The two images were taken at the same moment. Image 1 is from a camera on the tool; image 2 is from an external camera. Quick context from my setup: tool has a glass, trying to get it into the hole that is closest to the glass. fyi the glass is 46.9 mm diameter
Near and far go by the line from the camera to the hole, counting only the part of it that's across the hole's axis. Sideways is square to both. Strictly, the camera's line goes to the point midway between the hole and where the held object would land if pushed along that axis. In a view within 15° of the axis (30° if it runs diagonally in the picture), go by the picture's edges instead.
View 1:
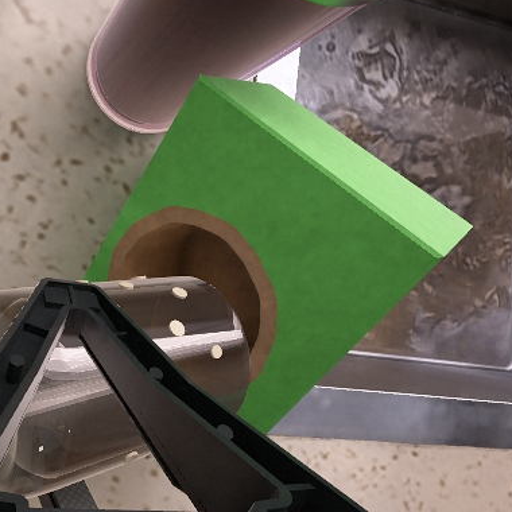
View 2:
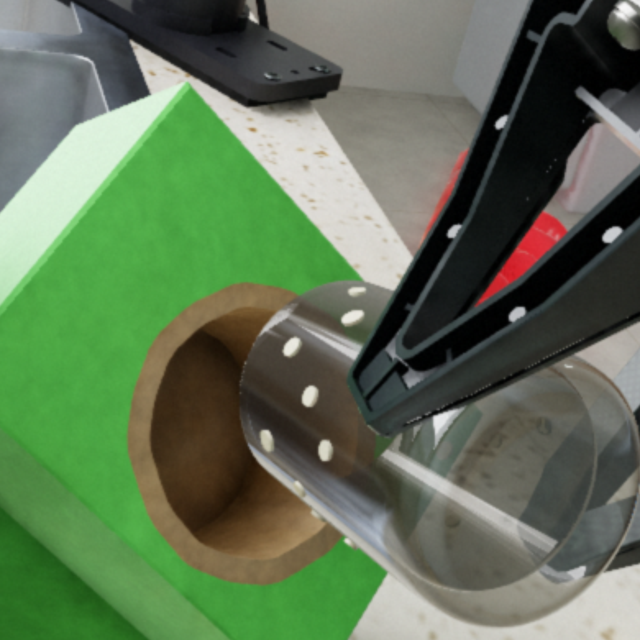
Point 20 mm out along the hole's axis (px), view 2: [320, 434]
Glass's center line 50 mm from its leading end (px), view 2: [488, 471]
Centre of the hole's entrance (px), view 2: [259, 432]
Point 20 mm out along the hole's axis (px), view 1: [145, 321]
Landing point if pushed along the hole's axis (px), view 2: [300, 384]
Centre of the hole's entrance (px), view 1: [183, 304]
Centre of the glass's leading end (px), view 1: [195, 351]
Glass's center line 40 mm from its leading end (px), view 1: [73, 377]
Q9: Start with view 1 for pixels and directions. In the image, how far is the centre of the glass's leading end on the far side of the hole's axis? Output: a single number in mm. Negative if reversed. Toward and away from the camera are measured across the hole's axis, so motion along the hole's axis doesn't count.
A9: -3.3
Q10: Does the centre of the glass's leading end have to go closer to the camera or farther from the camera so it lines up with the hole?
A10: Farther
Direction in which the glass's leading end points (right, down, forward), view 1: [0.83, -0.06, 0.55]
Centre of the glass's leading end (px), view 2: [332, 384]
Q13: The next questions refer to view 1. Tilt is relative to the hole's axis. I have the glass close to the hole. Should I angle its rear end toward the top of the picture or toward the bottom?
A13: Bottom
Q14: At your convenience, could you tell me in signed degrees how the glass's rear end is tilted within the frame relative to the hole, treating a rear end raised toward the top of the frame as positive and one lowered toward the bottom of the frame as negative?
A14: +13°
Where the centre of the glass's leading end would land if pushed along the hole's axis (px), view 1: [213, 340]
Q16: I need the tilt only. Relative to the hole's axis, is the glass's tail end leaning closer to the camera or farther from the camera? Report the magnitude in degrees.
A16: Farther, 13°
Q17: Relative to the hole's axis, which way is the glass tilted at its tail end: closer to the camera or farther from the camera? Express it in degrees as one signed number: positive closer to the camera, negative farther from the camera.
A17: -13
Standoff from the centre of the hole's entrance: 10.5 mm
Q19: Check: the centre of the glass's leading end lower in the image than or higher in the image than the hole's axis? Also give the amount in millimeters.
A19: Lower, 13.7 mm
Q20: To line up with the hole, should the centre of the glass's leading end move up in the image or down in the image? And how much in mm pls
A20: Up, 13.7 mm
